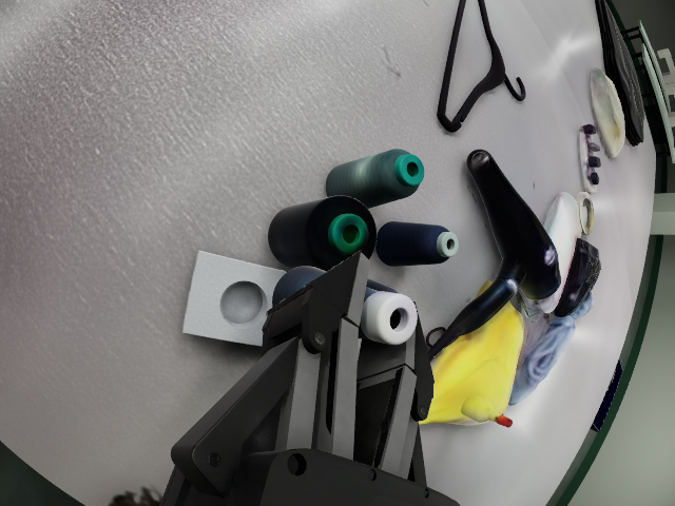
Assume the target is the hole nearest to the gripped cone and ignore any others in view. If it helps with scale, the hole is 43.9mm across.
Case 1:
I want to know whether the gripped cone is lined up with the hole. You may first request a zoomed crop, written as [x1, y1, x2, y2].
[160, 110, 460, 410]
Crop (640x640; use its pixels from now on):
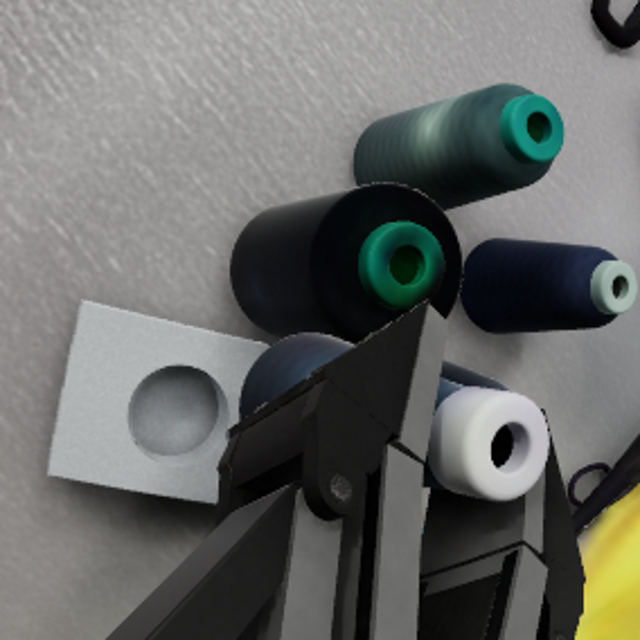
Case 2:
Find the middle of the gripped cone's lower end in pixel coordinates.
(307, 407)
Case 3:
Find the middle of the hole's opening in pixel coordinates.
(178, 416)
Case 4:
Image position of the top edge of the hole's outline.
(177, 364)
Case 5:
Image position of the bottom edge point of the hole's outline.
(181, 467)
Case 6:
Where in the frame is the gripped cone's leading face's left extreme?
(237, 412)
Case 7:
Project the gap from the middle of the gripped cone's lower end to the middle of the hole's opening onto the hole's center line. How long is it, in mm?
Hard to tell from nearly end-on: probably 96 to 127 mm. A look from the side would help.
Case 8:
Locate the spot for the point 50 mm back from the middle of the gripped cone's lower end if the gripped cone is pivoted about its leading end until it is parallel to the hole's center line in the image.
(385, 442)
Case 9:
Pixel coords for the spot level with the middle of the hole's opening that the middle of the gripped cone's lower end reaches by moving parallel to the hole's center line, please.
(223, 367)
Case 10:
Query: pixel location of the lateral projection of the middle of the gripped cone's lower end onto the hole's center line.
(242, 481)
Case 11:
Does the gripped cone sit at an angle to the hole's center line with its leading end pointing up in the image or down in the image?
Down
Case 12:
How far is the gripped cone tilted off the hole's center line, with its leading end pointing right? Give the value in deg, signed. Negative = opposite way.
-2.9
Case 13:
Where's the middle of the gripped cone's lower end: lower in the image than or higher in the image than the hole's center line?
Higher
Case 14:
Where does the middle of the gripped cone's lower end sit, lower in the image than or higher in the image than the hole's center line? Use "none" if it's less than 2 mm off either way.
Higher
